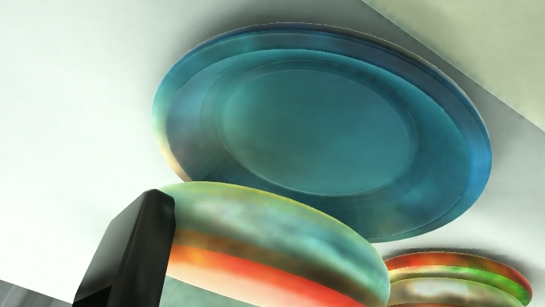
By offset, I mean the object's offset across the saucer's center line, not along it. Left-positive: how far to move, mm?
-8 mm
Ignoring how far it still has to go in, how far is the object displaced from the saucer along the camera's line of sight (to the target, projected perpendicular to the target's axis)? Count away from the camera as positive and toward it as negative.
+7 mm
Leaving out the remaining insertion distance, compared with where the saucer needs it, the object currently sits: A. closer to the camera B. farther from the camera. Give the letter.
B
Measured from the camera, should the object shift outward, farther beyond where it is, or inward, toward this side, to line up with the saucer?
Inward
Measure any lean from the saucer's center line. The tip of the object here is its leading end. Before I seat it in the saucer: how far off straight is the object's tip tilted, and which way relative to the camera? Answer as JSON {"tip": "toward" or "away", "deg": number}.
{"tip": "toward", "deg": 8}
